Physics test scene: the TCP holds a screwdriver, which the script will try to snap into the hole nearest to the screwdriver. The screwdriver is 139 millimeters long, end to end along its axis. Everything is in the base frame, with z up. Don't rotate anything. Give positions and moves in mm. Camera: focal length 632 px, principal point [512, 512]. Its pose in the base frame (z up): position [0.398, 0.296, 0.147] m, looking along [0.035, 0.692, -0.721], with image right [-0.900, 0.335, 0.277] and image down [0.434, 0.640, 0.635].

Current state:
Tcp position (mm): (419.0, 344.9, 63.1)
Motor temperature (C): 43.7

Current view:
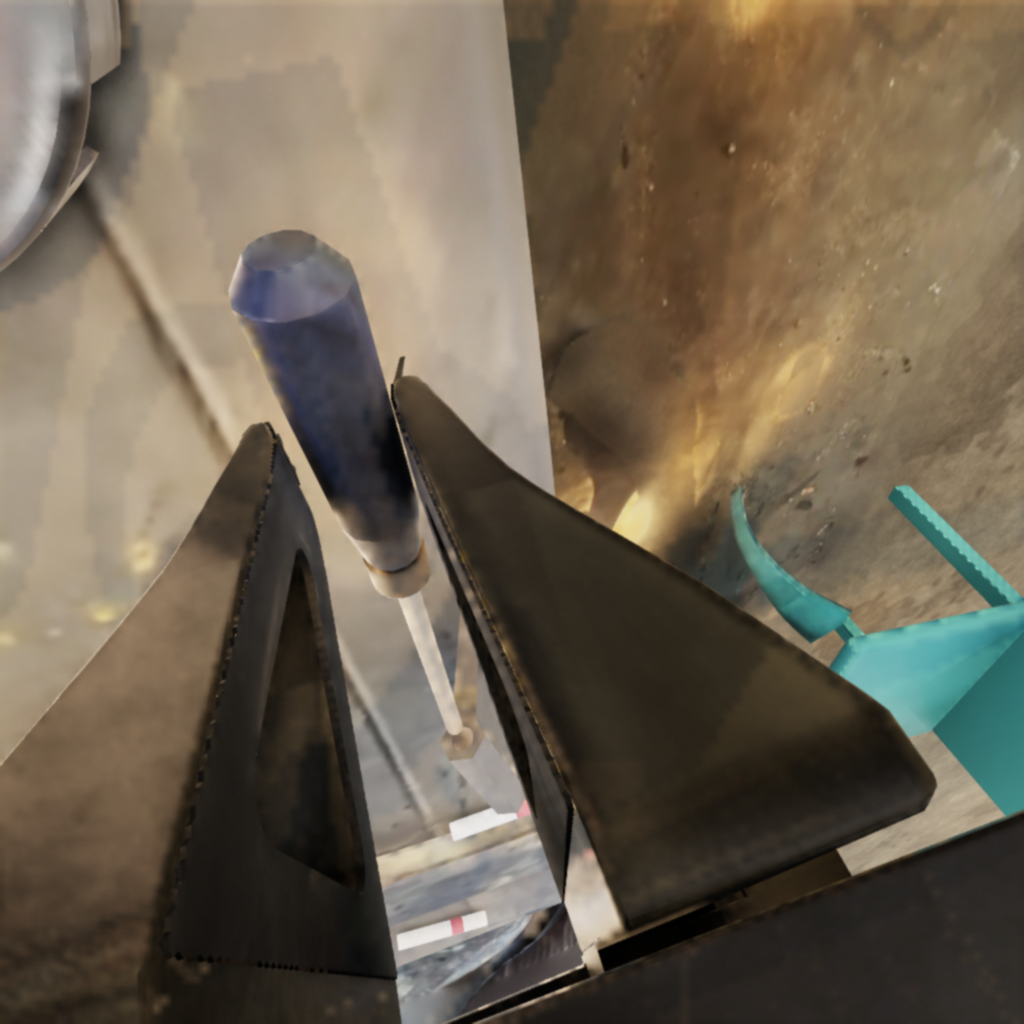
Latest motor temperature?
43.7 C
